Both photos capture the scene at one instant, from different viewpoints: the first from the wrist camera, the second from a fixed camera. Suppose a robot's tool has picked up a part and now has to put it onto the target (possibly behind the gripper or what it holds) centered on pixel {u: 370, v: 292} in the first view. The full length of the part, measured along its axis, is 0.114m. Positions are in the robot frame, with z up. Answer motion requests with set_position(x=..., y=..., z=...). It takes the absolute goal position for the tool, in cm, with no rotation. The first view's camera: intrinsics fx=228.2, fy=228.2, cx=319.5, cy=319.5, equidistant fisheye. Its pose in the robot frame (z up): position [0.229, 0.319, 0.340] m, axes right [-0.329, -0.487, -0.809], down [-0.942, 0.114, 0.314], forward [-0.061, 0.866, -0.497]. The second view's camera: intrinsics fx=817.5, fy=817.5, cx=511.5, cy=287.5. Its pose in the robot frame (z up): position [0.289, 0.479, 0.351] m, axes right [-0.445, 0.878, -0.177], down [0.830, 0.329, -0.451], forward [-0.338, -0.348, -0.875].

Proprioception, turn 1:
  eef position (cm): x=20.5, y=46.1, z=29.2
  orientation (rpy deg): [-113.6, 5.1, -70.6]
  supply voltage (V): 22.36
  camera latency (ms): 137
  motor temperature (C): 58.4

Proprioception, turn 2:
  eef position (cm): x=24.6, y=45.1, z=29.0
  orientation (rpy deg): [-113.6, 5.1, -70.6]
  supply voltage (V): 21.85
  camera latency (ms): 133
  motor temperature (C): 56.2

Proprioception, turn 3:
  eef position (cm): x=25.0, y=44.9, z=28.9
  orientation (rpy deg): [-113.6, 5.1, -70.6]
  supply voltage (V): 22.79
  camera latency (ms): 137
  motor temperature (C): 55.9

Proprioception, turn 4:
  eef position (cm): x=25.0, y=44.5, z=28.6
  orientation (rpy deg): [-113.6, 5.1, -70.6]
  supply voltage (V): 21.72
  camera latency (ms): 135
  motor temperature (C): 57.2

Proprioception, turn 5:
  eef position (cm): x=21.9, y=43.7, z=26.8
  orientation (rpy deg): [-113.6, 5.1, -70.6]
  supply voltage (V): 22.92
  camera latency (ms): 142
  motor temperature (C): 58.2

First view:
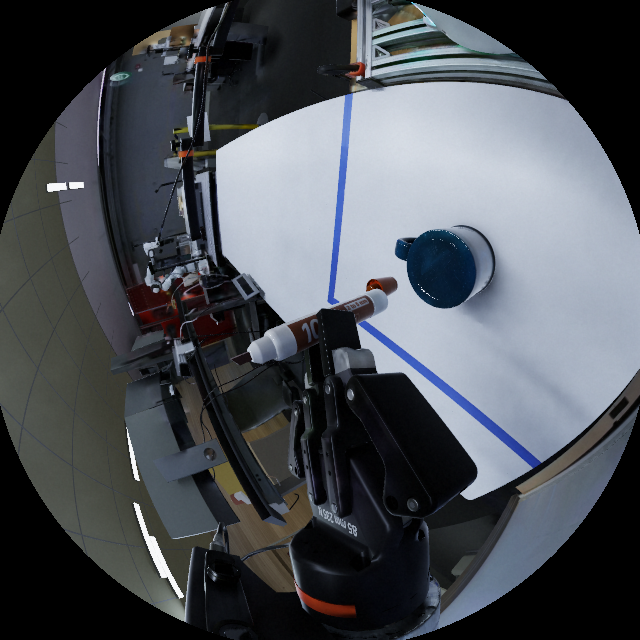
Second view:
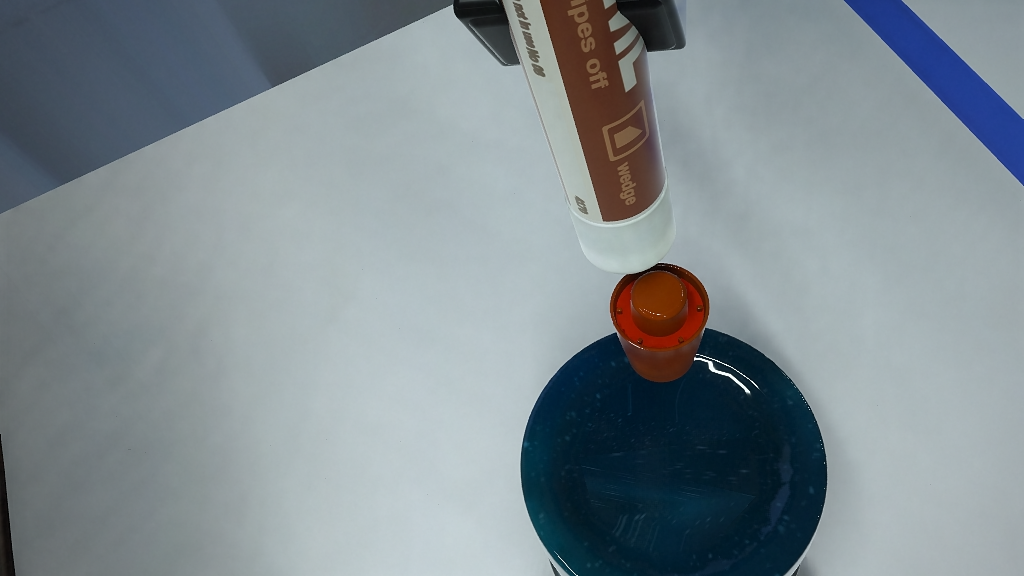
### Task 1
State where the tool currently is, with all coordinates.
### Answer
x=21.9, y=43.7, z=26.8

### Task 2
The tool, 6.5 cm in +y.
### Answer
set_position(x=21.9, y=50.2, z=26.8)

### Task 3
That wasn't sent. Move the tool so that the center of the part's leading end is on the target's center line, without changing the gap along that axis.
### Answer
set_position(x=22.7, y=44.6, z=26.8)

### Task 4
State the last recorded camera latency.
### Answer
142 ms
